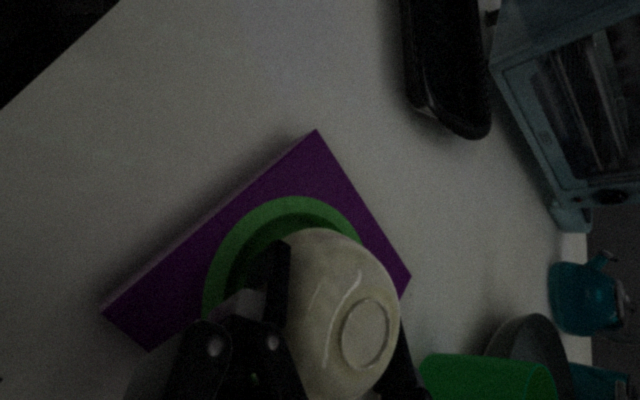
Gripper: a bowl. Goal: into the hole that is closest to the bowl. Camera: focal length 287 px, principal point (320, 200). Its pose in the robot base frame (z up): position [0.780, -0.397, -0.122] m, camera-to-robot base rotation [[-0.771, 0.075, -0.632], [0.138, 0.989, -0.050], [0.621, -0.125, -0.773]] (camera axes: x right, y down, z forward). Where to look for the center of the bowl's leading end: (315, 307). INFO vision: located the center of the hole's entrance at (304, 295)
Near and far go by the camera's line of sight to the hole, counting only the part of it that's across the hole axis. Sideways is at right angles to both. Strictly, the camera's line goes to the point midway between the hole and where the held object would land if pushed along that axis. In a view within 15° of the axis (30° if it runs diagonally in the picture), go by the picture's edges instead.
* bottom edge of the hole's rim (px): (282, 389)
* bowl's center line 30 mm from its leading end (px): (355, 327)
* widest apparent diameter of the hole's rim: 177 px
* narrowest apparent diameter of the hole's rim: 137 px
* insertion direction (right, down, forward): [-0.62, 0.13, 0.77]
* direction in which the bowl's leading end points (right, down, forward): [-0.59, 0.03, 0.81]
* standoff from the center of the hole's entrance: 5.6 mm
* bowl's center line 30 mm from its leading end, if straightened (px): (357, 319)
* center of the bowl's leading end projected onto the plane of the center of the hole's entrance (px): (308, 306)
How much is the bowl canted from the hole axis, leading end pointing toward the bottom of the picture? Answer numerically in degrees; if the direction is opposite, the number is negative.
-6
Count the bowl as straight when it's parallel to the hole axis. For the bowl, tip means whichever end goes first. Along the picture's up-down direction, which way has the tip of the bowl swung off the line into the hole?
Upward
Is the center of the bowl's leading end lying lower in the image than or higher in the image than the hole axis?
lower
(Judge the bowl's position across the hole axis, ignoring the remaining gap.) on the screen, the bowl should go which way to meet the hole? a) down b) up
b
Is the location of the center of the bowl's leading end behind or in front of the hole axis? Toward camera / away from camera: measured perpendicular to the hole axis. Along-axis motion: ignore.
behind
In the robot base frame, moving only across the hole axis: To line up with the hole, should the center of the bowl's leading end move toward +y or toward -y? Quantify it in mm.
-y, 6.2 mm
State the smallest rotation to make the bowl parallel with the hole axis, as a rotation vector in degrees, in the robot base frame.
[5, -3, 0]
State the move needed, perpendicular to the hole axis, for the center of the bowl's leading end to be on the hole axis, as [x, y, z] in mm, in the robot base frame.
[1.4, -6.2, 0.0]
